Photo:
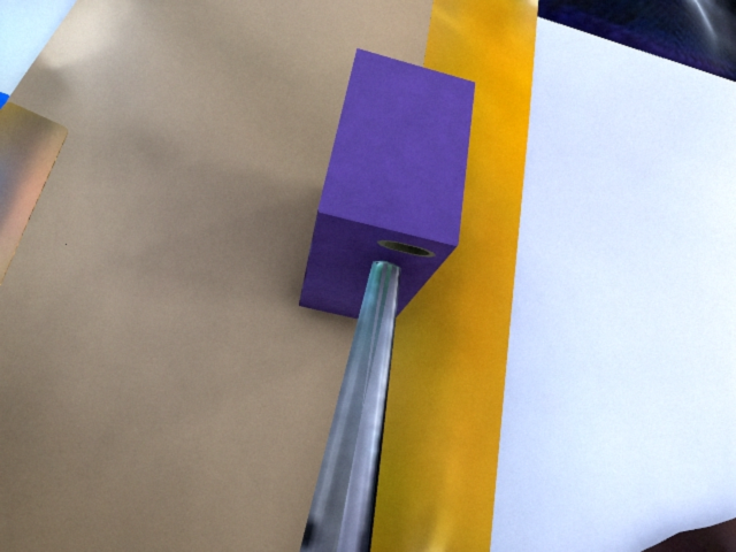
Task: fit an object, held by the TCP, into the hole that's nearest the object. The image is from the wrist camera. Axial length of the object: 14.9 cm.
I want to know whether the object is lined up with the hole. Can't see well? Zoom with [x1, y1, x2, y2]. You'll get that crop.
[300, 230, 510, 440]
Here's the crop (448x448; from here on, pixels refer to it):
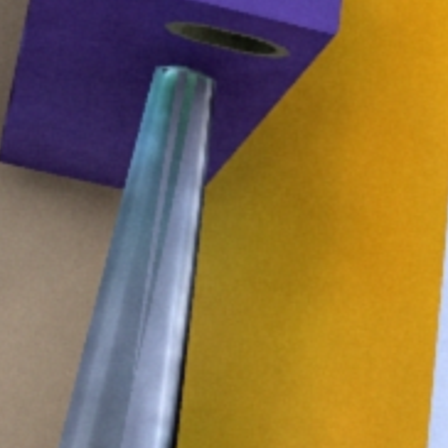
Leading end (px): (187,69)
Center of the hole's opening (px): (227,39)
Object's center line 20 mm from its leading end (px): (159,221)
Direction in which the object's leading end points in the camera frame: [0.18, -0.90, 0.40]
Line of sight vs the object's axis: 65°
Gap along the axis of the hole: 1.8 mm
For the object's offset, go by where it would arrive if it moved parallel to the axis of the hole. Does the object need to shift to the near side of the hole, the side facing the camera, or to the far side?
near
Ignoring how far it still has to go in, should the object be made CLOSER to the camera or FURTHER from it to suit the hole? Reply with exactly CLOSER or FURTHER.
CLOSER
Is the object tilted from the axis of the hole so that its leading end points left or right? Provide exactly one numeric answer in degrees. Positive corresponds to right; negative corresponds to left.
1
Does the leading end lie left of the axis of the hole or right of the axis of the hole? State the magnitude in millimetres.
4.3 mm left
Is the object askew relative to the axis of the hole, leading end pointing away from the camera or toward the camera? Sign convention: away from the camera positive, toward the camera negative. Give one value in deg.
0
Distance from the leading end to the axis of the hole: 7.5 mm
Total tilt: 1°
